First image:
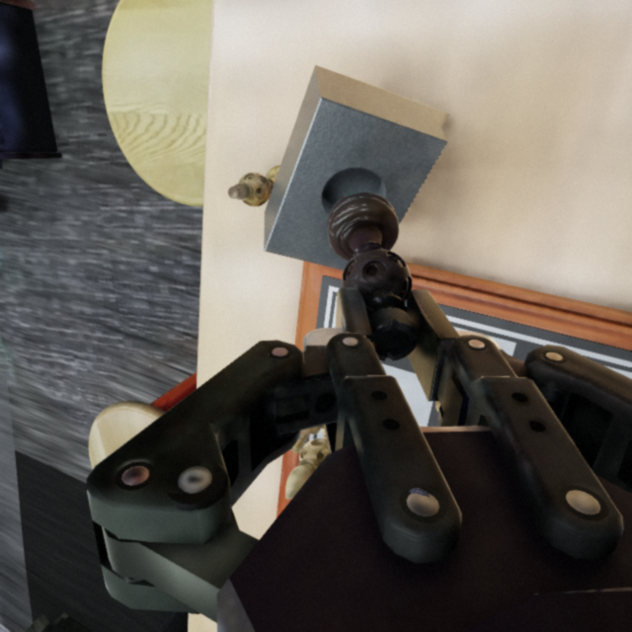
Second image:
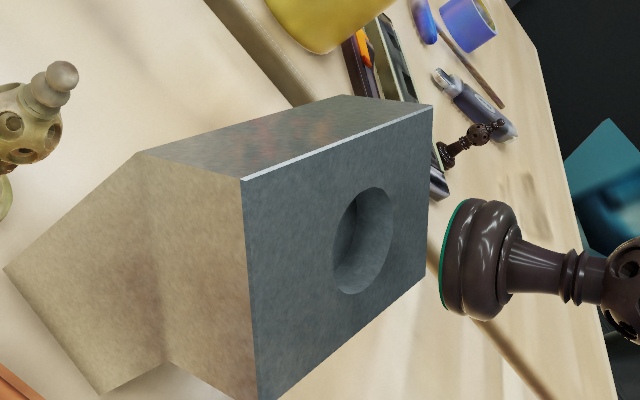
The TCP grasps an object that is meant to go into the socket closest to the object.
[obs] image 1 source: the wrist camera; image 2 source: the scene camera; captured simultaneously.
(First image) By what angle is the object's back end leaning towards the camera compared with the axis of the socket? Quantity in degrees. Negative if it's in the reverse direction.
+6
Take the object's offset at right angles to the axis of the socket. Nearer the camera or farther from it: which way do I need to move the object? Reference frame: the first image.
Farther from it.
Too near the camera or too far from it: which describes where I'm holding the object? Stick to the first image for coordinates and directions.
Too near the camera.
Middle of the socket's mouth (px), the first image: (353, 196)
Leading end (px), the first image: (360, 221)
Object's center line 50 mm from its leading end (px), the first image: (377, 290)
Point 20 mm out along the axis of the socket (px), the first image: (358, 221)
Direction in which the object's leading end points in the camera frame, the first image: [-0.05, -0.64, 0.76]
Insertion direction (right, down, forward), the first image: [-0.07, -0.72, 0.69]
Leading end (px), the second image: (459, 254)
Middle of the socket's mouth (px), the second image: (364, 241)
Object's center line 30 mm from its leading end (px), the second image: (584, 277)
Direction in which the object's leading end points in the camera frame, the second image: [-0.84, -0.13, 0.53]
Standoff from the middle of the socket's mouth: 26.7 mm
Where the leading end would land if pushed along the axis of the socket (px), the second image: (372, 230)
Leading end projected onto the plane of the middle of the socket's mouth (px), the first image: (353, 188)
